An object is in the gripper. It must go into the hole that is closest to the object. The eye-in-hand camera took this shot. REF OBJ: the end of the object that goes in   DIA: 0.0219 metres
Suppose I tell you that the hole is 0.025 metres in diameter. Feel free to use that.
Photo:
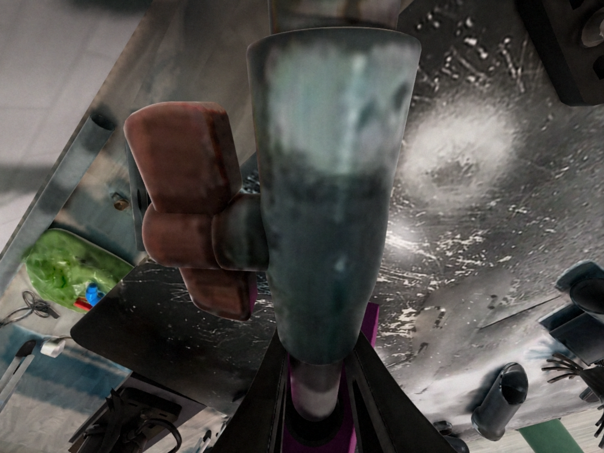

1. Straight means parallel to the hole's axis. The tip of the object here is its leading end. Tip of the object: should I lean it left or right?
Right.
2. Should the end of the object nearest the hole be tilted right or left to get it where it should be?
right
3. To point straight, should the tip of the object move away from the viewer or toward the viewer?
toward
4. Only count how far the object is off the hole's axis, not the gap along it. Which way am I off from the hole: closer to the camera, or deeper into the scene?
Deeper into the scene.
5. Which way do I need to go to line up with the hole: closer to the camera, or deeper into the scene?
Closer to the camera.
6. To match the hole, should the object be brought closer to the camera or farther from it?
Closer
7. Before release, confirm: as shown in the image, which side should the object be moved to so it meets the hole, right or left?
Left
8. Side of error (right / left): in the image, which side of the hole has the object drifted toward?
Right
